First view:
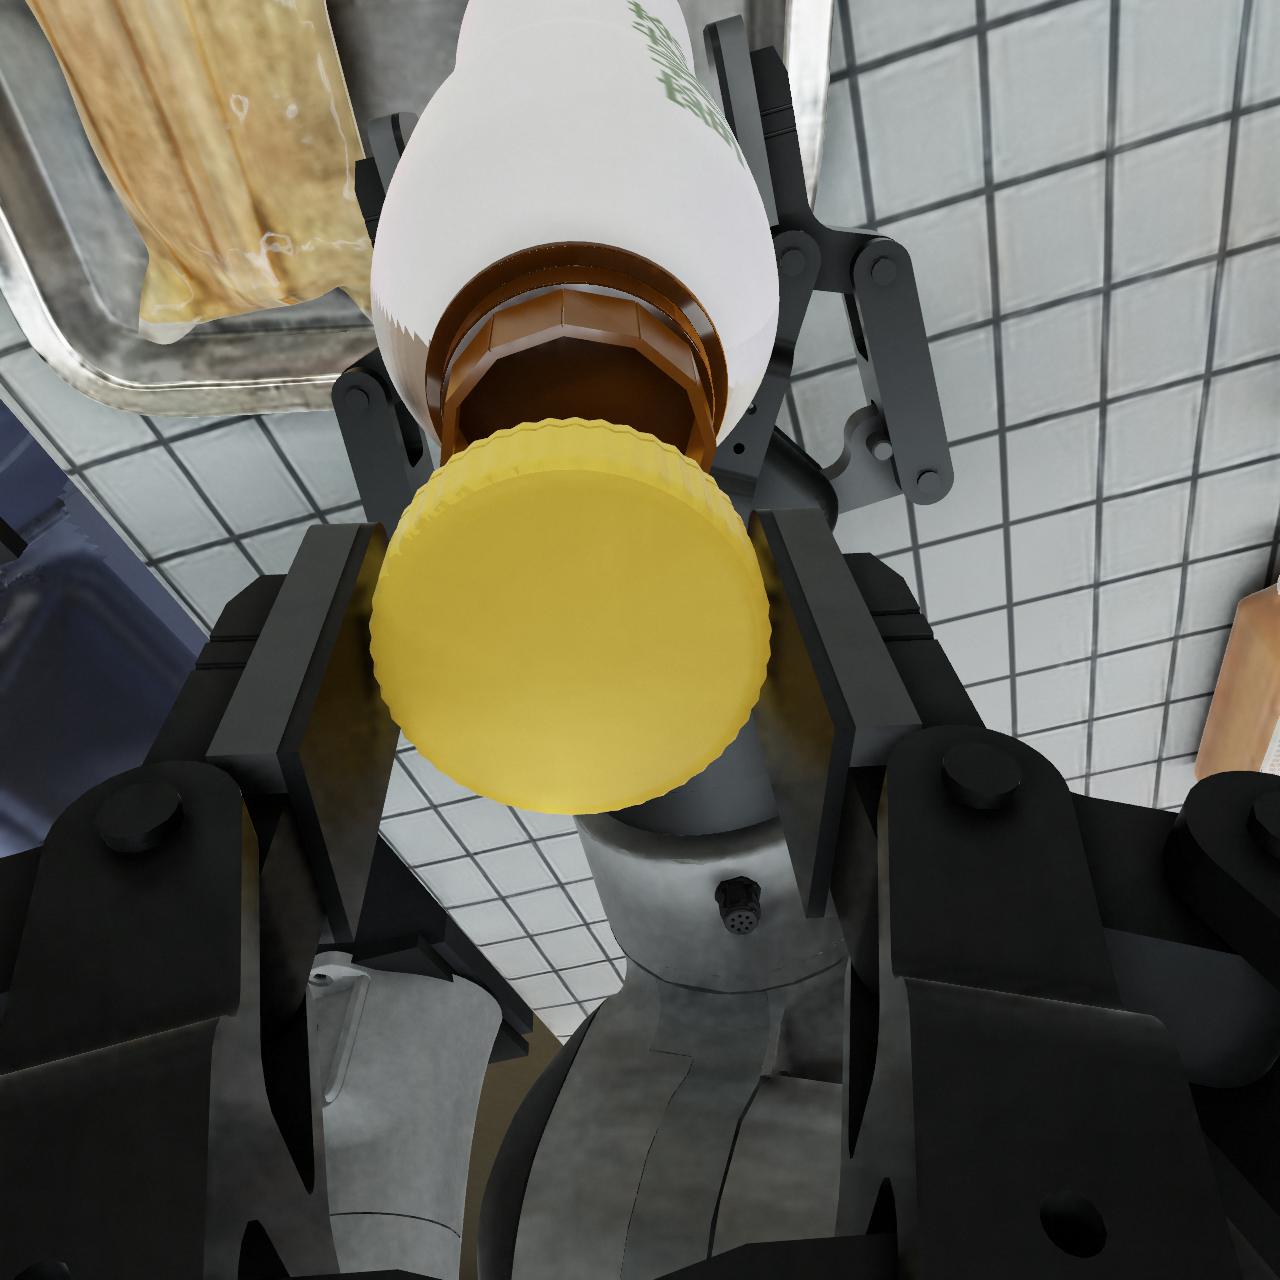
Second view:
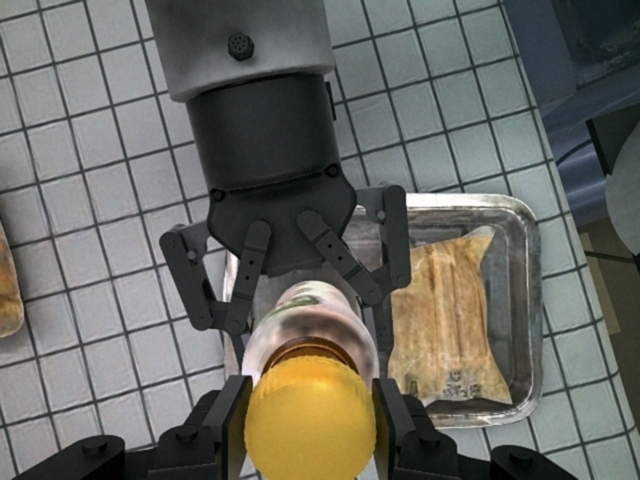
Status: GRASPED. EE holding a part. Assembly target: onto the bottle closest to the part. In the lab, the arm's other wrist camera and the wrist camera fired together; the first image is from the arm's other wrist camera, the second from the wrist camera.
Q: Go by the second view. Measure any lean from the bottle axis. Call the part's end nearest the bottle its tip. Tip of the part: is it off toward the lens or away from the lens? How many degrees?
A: Toward the lens, 16°
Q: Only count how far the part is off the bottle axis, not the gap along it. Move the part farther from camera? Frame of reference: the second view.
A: Yes
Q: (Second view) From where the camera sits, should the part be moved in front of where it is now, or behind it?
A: behind
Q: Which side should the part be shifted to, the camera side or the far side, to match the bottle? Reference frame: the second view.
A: The far side, 3.2 mm.
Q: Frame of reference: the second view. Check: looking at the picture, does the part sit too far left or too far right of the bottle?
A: Too far right
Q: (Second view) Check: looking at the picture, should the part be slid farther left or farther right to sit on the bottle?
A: Farther left
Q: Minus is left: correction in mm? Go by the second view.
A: -0.7 mm
